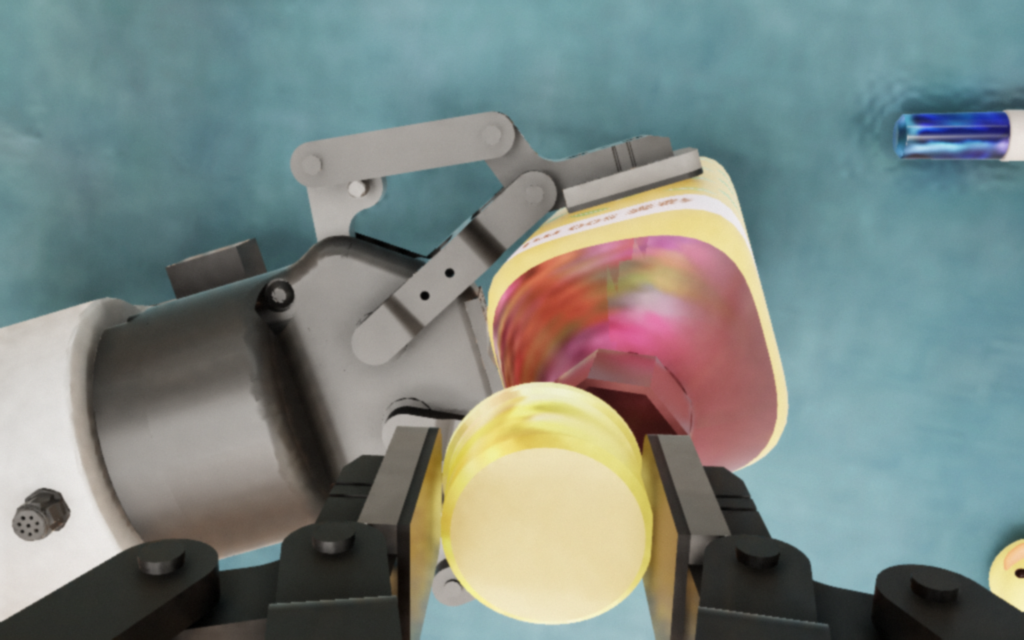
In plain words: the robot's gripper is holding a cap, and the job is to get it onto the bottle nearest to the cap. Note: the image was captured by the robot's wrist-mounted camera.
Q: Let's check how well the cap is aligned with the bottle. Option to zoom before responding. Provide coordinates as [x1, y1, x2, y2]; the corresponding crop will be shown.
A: [270, 140, 770, 640]
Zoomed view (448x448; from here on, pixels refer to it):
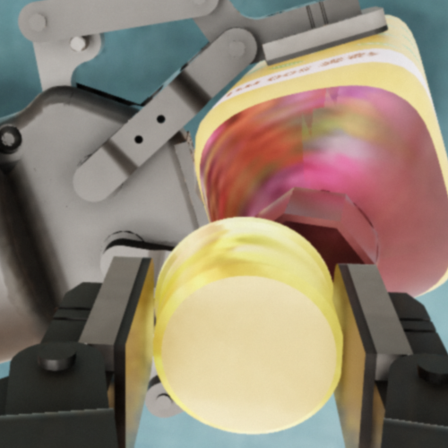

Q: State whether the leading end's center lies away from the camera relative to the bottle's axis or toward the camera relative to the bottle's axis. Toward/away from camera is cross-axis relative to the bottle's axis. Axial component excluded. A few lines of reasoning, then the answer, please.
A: Leading end at (244, 299), bottle at (303, 281)
Gap along the axis ≈ 6.4 mm
Pushed straight on, it lands at (249, 286)
Its miss has a component of 22.3 px away from the camera
Scale that way ≈ 4.83 px/mm
Offset = 22.3 / 4.83 = 4.6 mm
=> Away

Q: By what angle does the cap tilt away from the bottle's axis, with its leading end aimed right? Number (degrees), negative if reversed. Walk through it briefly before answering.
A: Leading end at (244, 299)
20 mm back along its center line: (245, 347)
If it were straight, that would be at (226, 346)
The difference has a component of 19.0 px right
At about 6.07 px/mm, that's 19.0 / 6.07 = 3.1 mm
Its back end leans asin(3.1 / 20) = 9° that way, so its leading end points left
=> -9
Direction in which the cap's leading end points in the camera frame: [0.02, -0.25, 0.97]
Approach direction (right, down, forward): [0.18, -0.24, 0.95]
